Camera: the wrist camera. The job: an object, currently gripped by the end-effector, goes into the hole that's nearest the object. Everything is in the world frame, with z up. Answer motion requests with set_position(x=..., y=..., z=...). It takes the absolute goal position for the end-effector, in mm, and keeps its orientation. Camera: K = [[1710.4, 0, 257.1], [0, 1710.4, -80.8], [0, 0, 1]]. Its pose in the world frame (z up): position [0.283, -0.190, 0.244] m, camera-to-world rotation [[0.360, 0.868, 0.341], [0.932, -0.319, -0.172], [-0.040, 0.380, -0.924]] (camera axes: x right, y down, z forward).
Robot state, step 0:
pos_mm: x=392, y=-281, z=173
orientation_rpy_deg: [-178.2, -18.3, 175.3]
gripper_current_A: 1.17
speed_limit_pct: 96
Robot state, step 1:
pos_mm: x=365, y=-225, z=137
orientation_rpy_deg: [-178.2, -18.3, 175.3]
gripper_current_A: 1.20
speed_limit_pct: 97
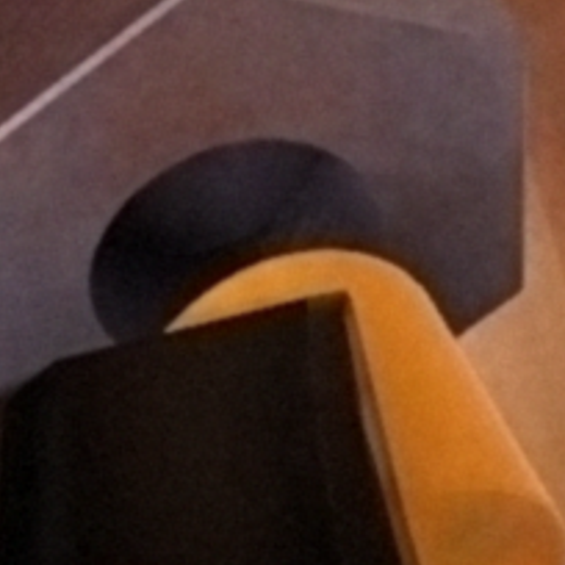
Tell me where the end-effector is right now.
x=365, y=-225, z=137
